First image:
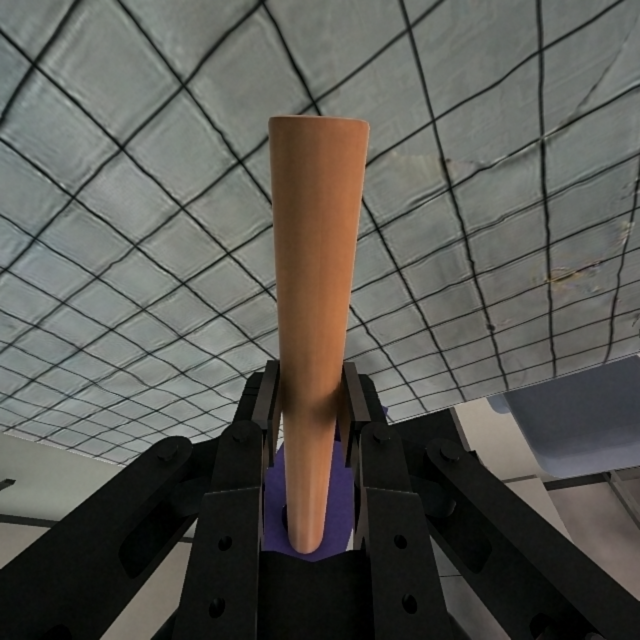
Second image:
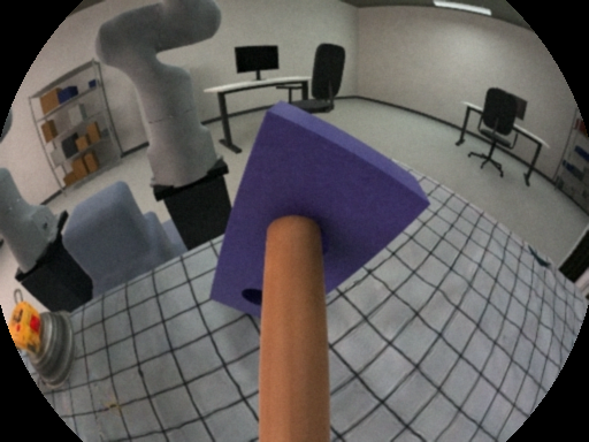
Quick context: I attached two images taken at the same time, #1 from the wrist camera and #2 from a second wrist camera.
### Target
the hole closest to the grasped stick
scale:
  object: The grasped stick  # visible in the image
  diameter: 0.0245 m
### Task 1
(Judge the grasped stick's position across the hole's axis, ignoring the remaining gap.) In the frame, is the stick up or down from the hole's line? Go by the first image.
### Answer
It's down from the line in the frame.

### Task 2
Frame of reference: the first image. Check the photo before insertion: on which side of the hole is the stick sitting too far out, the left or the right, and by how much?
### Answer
The right, 3 mm

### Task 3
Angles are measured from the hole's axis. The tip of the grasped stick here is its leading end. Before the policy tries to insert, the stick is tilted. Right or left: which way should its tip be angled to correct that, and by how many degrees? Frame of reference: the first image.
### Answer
Left, 8.8 degrees

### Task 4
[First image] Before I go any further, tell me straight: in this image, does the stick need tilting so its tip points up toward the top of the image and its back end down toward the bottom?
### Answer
Yes

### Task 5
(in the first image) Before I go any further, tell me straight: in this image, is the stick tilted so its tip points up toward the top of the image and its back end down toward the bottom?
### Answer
No

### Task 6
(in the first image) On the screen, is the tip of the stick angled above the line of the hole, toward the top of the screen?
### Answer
No
